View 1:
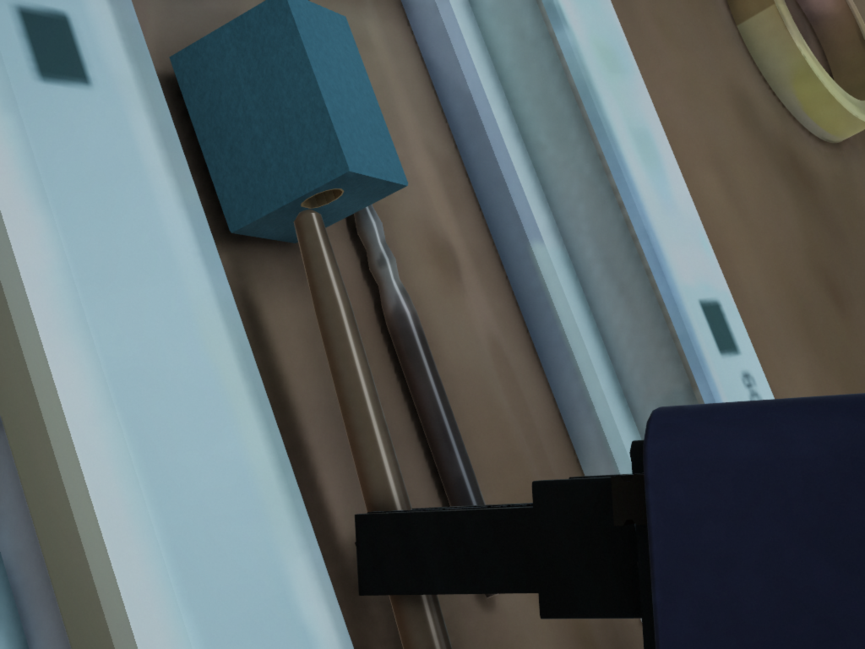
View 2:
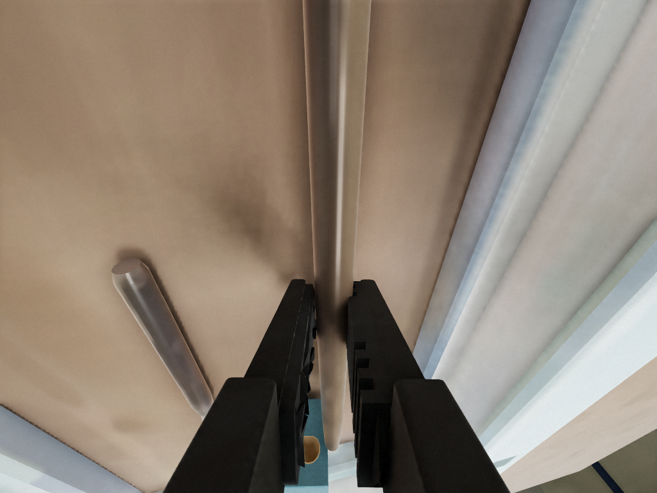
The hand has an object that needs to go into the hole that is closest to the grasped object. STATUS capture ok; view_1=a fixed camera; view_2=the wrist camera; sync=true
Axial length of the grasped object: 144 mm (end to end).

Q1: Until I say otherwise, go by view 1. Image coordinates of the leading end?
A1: (305, 211)

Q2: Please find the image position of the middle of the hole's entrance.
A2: (322, 198)

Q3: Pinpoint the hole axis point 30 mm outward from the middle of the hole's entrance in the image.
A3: (369, 329)

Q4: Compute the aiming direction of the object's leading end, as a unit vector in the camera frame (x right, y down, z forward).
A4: [-0.27, -0.95, 0.17]

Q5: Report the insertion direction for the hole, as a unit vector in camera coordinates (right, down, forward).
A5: [-0.34, -0.92, 0.20]

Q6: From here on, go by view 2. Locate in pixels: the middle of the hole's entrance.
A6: (308, 448)

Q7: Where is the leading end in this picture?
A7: (332, 444)

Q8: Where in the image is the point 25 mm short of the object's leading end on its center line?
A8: (332, 411)

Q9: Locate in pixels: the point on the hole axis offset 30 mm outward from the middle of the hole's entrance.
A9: (304, 417)

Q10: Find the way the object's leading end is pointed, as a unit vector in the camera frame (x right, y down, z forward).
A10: [0.00, 0.85, 0.52]

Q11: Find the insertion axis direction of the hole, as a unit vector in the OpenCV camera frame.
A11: [0.00, 0.81, 0.59]

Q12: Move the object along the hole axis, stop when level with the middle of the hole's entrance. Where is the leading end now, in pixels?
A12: (332, 447)

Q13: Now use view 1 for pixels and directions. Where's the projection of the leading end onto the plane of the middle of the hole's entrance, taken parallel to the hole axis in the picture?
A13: (299, 194)

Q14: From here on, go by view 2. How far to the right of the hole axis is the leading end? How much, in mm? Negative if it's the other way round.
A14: 9.7

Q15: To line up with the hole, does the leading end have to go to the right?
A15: no

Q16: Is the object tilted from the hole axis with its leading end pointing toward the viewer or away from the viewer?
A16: toward

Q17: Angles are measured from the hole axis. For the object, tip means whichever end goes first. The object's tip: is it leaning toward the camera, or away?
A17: toward

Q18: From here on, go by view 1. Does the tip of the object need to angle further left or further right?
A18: Further left

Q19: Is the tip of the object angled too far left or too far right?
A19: Too far right

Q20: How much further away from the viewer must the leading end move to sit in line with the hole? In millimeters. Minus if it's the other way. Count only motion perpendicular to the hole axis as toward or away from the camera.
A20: 8.7

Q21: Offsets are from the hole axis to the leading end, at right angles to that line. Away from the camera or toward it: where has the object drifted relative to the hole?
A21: Toward it
